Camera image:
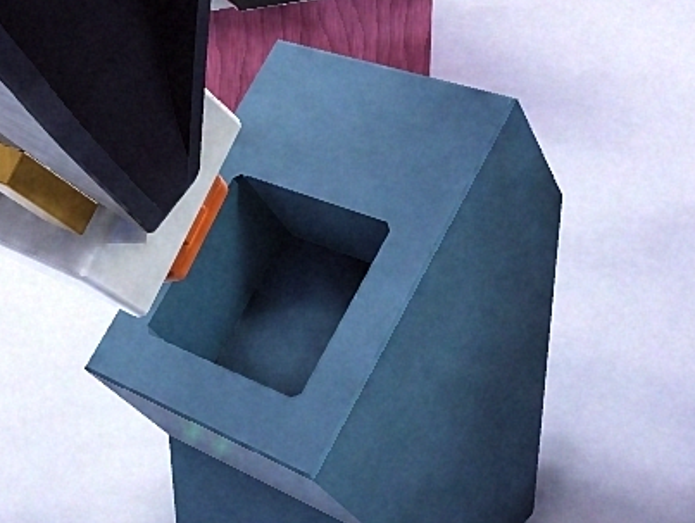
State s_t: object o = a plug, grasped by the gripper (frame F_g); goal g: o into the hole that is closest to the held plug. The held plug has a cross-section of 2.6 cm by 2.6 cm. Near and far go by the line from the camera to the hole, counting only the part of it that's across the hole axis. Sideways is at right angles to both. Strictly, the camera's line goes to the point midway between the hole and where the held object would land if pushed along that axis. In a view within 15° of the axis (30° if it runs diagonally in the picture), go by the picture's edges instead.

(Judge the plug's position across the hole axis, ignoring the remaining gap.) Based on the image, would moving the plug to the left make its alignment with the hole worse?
Yes
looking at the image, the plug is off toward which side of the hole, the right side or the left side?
the left side
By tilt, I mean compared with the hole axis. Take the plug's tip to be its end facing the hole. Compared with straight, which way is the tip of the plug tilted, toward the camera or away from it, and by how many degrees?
Away from the camera, 3°
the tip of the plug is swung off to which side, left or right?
right
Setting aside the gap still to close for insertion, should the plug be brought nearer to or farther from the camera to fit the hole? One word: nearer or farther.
nearer
